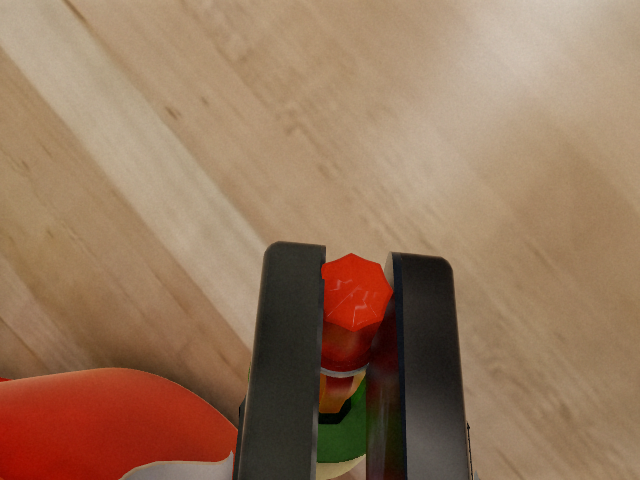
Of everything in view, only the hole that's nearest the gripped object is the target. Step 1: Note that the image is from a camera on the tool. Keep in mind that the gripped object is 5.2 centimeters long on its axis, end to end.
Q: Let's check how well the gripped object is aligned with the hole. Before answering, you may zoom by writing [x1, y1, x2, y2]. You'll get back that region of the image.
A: [230, 310, 400, 480]
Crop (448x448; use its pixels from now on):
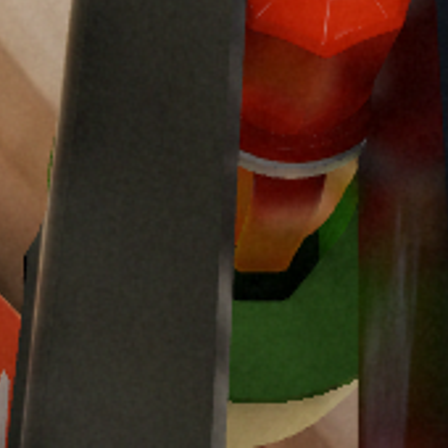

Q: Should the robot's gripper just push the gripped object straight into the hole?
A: Yes. It's lined up and straight, so guide it straight in.

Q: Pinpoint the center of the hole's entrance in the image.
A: (258,184)

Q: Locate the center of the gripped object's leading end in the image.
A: (259,173)

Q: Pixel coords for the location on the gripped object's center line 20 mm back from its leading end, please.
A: (277,115)

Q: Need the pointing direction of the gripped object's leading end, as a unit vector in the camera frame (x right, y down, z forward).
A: [-0.04, 0.33, 0.94]

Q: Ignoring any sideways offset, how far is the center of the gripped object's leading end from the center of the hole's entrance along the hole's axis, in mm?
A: Unclear when looking along the axis: probably 0 to 11 mm. A side view would help.

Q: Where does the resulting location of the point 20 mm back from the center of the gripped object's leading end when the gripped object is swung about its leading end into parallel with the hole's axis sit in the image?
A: (280,104)

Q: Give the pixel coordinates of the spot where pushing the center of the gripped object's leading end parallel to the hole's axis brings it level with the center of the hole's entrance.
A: (256,181)

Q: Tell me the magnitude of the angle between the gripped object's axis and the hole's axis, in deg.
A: 1.9
